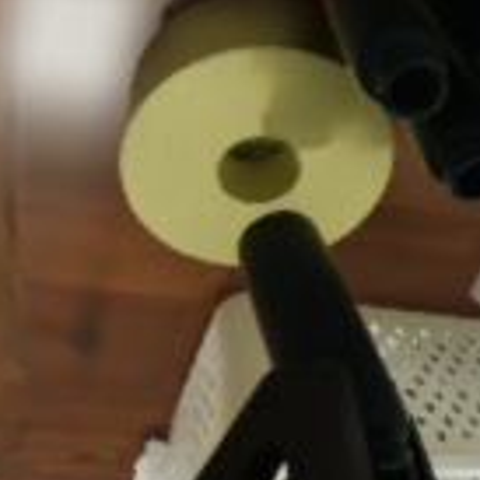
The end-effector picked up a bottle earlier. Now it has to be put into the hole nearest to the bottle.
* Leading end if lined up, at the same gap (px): [270, 248]
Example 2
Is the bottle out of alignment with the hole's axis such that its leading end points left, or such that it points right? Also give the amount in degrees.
7 degrees left
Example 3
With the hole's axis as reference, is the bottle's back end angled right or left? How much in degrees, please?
7 degrees right
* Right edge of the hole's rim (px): [301, 165]
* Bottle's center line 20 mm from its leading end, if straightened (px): [290, 316]
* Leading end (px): [278, 244]
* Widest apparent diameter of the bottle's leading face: 86 px
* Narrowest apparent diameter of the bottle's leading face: 68 px
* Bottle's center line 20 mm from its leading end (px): [301, 304]
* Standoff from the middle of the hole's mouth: 26.7 mm
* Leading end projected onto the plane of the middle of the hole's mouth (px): [266, 168]
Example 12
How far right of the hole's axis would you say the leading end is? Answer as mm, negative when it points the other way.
1.9
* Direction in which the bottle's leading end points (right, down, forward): [-0.33, -0.54, 0.77]
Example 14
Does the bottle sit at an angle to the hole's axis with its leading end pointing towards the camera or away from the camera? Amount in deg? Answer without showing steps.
8 degrees away
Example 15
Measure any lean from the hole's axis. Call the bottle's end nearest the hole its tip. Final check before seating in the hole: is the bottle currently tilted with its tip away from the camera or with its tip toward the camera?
It is tilted with its tip 8° away from the camera.
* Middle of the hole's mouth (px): [259, 171]
